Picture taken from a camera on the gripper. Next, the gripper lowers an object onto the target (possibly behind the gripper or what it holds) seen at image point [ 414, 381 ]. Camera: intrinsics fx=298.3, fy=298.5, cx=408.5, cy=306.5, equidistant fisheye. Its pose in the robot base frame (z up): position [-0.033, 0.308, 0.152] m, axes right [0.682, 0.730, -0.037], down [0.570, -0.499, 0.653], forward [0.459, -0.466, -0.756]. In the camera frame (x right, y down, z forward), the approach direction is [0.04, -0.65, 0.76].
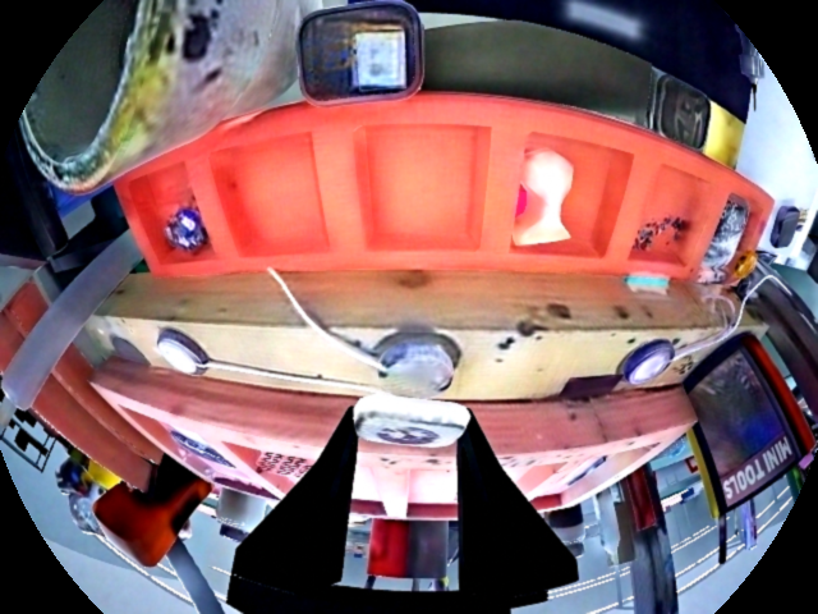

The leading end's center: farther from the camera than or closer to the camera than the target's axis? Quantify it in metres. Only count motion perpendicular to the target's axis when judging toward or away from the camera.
0.0003 m closer
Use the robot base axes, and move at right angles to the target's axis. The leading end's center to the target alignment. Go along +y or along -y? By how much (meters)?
0.0010 m +y
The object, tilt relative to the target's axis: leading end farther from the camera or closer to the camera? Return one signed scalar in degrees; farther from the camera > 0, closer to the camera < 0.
-8
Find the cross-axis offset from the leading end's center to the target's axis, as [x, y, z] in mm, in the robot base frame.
[1.4, 1.0, 0.0]
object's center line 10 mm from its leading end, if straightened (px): (408, 433)
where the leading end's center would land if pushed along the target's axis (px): (410, 380)
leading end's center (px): (409, 412)
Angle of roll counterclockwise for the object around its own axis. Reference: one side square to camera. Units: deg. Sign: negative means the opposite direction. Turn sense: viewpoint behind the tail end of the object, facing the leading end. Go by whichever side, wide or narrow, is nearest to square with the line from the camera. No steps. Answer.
-9
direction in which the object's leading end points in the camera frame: [0.05, -0.75, 0.66]
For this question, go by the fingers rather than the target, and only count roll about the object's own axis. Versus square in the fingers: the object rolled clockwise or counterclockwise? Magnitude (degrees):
8° clockwise
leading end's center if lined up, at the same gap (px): (413, 413)
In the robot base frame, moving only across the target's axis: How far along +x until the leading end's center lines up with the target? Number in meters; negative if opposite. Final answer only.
0.0014
